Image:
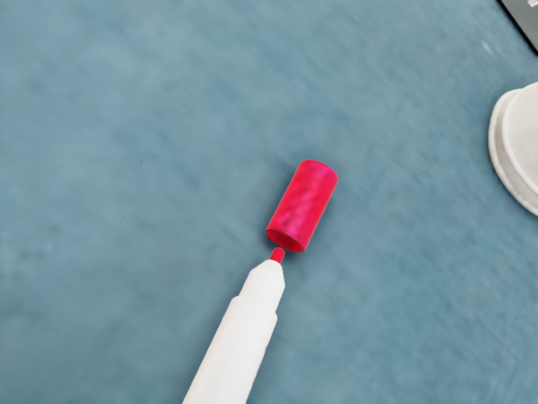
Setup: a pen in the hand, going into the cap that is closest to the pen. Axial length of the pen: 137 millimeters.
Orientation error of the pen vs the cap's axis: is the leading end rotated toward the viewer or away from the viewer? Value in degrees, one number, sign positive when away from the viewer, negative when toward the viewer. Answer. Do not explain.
+20.4
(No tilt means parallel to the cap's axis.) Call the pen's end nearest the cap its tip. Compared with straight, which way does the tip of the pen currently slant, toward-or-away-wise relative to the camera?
Away from the camera
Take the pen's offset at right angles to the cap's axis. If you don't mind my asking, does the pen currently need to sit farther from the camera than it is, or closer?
farther
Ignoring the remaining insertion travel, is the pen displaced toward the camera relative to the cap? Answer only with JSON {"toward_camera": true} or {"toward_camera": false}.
{"toward_camera": true}
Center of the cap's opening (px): [284, 241]
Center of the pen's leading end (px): [280, 249]
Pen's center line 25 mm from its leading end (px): [252, 313]
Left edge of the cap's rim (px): [267, 233]
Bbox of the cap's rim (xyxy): [267, 231, 302, 251]
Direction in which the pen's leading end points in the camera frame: [0.34, -0.67, 0.66]
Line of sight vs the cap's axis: 73.1°
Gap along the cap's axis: 5.0 mm
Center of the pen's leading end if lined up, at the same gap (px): [278, 254]
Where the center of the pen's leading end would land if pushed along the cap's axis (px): [286, 236]
